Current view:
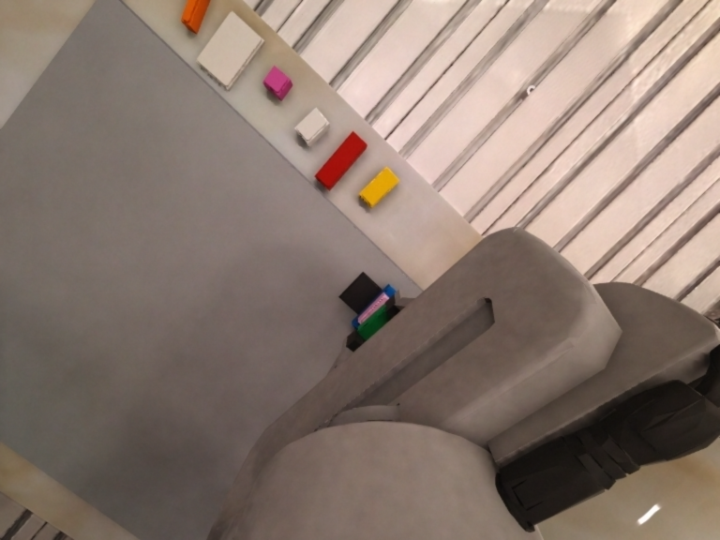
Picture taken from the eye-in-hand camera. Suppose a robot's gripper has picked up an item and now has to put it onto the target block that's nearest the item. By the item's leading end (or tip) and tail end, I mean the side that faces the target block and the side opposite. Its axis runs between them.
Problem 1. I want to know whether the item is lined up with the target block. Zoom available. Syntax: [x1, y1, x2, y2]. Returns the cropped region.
[330, 270, 430, 370]
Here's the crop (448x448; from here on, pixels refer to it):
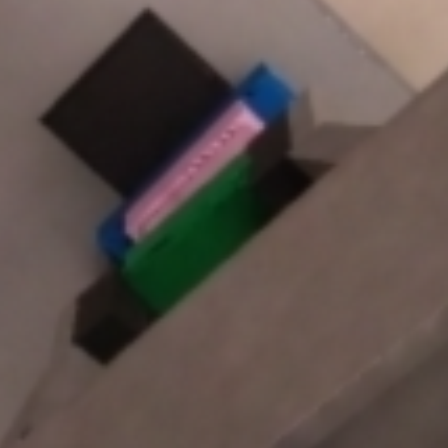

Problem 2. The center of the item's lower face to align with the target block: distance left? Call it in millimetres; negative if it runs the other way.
+1

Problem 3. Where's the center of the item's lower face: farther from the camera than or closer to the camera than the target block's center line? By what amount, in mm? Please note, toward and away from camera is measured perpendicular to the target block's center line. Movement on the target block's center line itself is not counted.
2 mm closer

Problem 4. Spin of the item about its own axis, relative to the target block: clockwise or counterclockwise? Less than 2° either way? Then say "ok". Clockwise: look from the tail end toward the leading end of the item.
ok

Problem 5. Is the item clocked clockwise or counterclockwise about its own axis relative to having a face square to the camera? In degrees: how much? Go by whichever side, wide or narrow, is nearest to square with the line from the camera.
36° clockwise

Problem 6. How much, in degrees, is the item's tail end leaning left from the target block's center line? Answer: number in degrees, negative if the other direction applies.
+11

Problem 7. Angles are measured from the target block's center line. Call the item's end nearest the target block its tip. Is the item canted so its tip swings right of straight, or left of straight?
Right

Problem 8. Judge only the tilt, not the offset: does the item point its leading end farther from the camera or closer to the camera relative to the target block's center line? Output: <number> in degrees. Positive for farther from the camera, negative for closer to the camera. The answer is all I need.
-5
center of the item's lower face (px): [225, 225]
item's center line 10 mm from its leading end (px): [220, 253]
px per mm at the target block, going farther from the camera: 5.2
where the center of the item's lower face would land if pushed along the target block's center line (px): [216, 191]
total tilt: 12°
